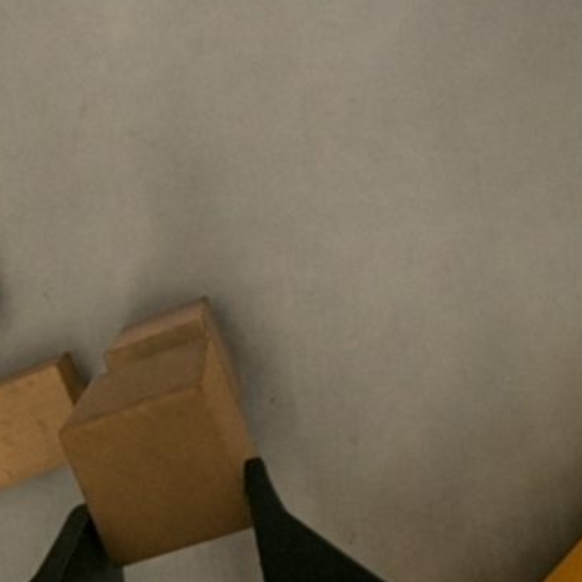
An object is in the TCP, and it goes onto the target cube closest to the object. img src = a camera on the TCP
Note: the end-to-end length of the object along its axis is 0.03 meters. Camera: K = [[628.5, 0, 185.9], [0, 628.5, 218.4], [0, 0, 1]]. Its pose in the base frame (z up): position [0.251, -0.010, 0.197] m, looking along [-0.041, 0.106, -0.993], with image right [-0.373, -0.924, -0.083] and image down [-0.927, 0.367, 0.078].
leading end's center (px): [173, 413]
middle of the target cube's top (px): [171, 385]
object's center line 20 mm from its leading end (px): [162, 454]
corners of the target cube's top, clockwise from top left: [99, 354], [201, 315], [243, 417], [140, 453]
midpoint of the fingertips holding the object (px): [189, 529]
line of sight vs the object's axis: 24°
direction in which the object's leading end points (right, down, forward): [0.09, -0.11, 0.99]
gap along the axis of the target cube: 23 mm
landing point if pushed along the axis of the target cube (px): [182, 380]
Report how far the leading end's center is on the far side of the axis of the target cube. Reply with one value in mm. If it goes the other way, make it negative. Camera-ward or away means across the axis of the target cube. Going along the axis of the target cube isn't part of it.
-2
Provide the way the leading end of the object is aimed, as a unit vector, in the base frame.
[0.03, -0.02, -1.00]
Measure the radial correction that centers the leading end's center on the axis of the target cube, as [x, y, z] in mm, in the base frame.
[-0.3, 3.5, 0.0]
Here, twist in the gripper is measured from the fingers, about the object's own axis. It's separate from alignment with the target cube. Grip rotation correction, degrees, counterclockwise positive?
-3°
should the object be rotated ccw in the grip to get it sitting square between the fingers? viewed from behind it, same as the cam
no
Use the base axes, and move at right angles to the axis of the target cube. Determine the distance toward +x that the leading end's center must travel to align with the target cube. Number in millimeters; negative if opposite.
0
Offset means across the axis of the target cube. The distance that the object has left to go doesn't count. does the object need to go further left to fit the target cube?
yes
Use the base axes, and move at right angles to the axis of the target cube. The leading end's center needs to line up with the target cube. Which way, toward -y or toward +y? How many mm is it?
3 mm +y
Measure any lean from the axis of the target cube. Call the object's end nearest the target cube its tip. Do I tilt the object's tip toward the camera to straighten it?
No.
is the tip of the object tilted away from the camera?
no
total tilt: 2°
